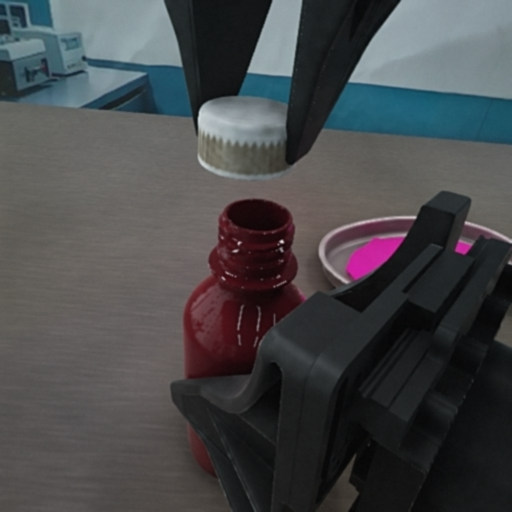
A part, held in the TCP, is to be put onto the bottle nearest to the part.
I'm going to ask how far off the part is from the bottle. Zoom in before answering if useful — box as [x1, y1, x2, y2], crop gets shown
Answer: [170, 80, 390, 300]
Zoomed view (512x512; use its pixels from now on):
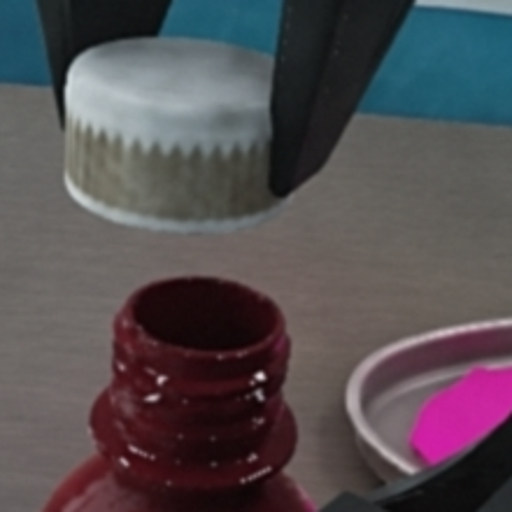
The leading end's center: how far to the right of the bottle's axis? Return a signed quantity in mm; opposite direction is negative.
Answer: -5.0
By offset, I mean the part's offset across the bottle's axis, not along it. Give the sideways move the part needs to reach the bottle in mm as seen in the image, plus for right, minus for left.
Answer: +5.0 mm
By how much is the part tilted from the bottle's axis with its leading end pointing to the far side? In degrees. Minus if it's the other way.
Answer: +1
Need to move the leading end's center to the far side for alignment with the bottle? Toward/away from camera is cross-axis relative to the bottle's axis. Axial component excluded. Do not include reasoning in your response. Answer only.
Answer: yes
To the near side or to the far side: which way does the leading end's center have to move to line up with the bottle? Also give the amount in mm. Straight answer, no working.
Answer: far side, 2.1 mm
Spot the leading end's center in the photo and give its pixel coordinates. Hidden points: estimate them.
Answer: [179, 184]
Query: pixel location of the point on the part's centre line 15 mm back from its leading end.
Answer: [187, 69]
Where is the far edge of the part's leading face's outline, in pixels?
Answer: [184, 142]
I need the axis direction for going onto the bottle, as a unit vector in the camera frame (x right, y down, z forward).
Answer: [-0.08, 0.81, 0.58]
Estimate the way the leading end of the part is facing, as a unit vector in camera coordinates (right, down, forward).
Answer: [-0.07, 0.80, 0.60]
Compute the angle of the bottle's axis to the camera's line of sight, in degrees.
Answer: 61°
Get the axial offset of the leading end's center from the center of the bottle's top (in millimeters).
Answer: 20.3 mm
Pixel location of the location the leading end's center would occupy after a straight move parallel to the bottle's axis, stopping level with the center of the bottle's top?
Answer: [170, 316]
